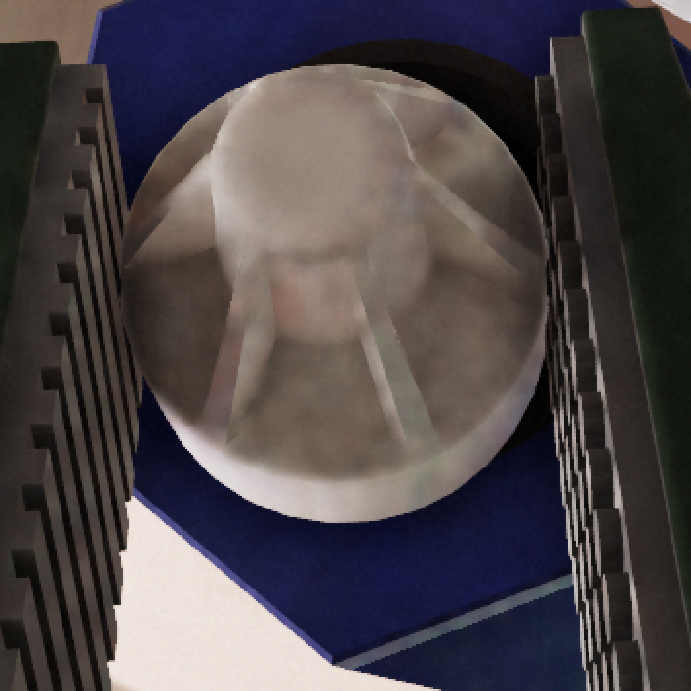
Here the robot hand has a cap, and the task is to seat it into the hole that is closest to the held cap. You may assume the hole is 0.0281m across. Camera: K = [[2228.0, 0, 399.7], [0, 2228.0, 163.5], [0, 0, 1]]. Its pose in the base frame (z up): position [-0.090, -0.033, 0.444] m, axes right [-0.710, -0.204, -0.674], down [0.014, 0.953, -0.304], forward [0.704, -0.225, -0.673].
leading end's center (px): (345, 322)
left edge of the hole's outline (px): (202, 254)
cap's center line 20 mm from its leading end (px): (329, 249)
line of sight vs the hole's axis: 11.2°
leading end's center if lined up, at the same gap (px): (399, 236)
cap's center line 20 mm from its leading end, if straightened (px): (331, 266)
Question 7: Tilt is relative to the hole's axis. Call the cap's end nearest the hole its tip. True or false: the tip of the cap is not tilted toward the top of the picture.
True
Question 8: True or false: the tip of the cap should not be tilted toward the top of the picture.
False
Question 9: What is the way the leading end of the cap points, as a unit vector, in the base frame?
[0.66, 0.05, -0.75]
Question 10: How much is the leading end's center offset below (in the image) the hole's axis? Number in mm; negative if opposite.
6
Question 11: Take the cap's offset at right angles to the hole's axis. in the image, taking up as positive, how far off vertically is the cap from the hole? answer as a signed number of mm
-6 mm
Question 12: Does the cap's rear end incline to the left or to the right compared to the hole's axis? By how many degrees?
left, 0.4°
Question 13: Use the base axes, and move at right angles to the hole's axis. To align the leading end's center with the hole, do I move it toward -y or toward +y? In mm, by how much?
-y, 6 mm
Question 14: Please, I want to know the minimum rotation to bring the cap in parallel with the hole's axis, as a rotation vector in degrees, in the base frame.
[-2, -1, -2]
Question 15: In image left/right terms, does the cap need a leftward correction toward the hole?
No
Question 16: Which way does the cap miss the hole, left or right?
left
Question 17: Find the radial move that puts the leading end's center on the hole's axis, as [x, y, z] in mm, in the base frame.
[-1.8, -6.5, -1.6]
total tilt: 2.8°
